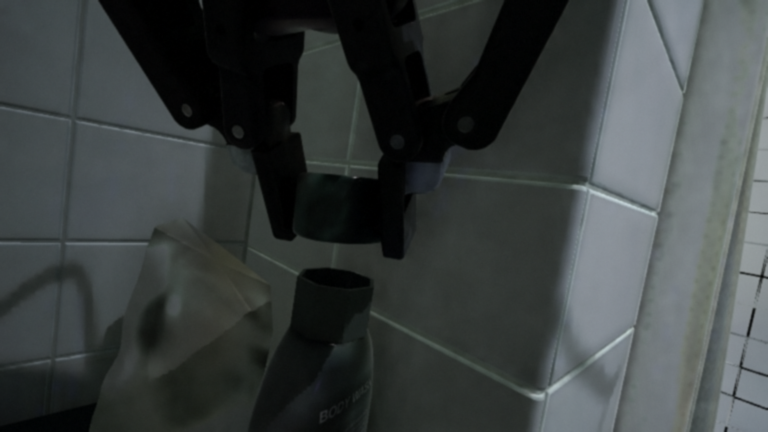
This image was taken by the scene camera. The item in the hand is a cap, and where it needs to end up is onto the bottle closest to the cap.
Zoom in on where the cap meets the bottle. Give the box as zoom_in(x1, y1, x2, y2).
zoom_in(230, 130, 450, 350)
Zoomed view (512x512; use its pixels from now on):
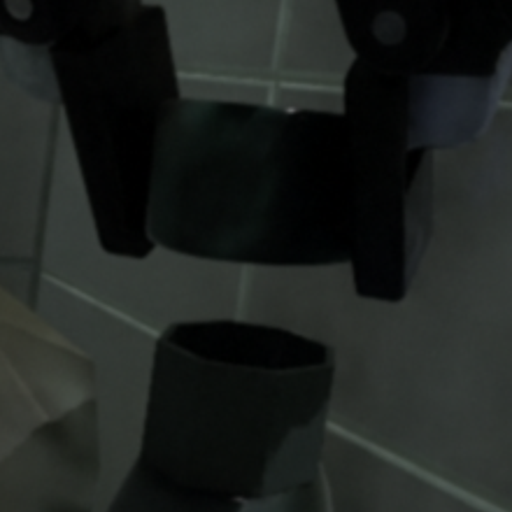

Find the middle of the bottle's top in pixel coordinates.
(248, 343)

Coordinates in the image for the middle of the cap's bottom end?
(257, 249)

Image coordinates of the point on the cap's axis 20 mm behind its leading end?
(268, 128)

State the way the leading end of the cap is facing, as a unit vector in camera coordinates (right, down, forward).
[-0.10, 0.99, 0.06]

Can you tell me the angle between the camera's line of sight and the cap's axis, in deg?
82°

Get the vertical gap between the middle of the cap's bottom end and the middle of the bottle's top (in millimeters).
16.7 mm

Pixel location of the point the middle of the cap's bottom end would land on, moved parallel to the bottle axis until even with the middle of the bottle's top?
(242, 348)

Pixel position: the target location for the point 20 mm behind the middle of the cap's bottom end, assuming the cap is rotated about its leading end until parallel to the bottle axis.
(275, 129)

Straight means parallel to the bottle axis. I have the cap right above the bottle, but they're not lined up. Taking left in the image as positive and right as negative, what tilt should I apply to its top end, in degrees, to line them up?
-3°

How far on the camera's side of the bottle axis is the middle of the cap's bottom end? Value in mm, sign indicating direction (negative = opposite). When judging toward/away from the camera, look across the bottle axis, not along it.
4.0

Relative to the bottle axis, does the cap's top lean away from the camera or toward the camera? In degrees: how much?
away, 1°

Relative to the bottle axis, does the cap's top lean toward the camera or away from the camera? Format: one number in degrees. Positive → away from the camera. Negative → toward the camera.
1
